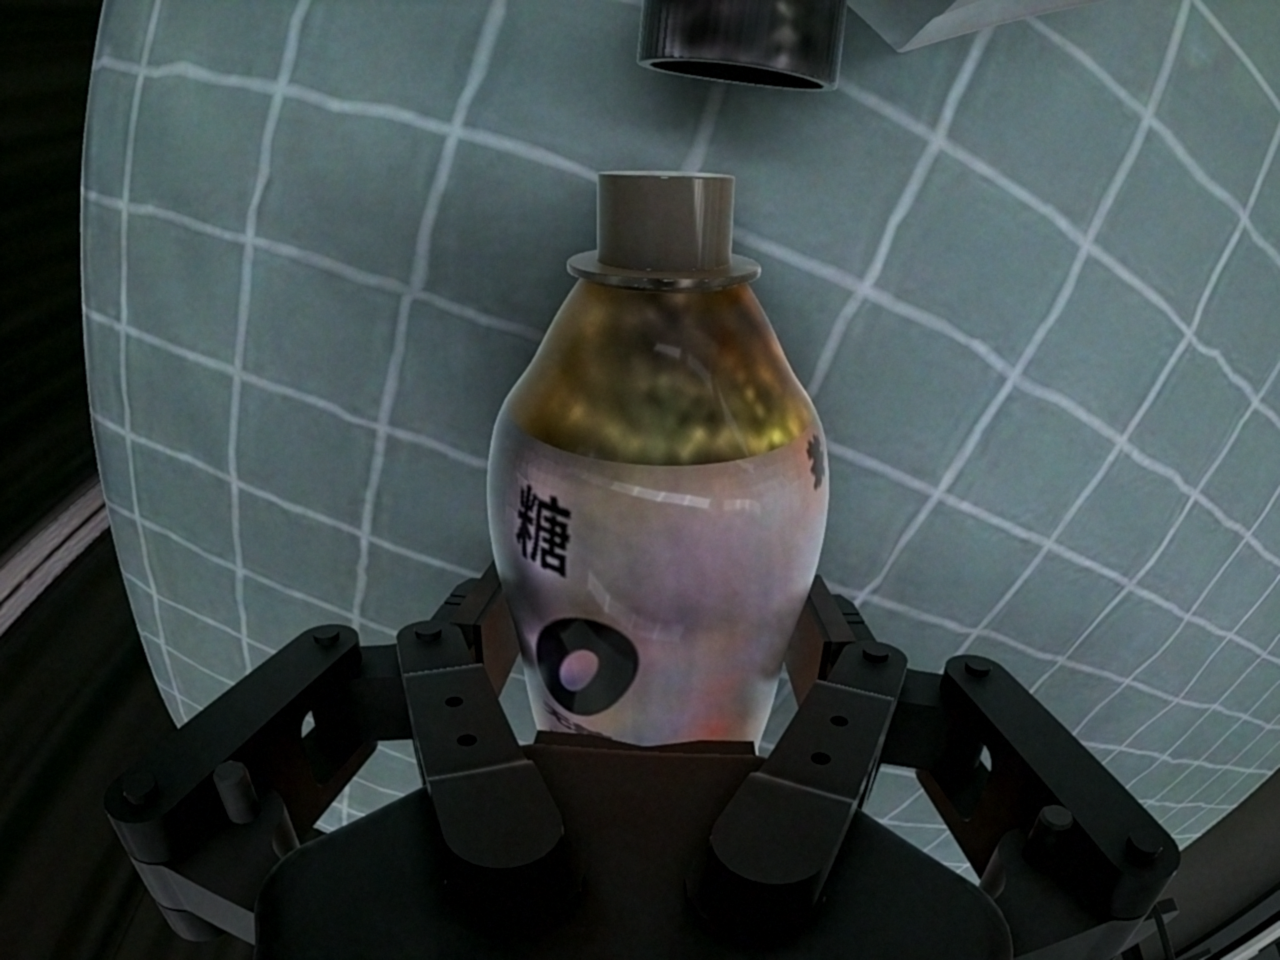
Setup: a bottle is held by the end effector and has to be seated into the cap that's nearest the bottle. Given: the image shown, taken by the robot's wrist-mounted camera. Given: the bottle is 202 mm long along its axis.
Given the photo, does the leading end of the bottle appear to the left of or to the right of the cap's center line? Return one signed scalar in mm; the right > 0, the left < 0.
-9.5
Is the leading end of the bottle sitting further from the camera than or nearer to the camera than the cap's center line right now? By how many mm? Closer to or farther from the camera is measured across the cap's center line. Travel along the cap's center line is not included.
Nearer, 1.4 mm
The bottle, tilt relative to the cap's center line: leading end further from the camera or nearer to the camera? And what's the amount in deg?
Further, 1°
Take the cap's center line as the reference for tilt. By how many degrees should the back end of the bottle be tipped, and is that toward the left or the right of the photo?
4°, toward the left.
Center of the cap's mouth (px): (736, 73)
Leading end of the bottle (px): (666, 172)
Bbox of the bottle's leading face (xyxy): [597, 170, 734, 176]
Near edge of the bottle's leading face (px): (662, 175)
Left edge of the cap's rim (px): (648, 65)
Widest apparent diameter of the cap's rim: 176 px
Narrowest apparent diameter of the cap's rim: 17 px
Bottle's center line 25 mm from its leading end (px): (663, 319)
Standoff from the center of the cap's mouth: 17.8 mm
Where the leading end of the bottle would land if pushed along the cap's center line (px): (676, 66)
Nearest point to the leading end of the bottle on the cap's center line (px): (724, 178)
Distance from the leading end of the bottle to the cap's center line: 9.6 mm
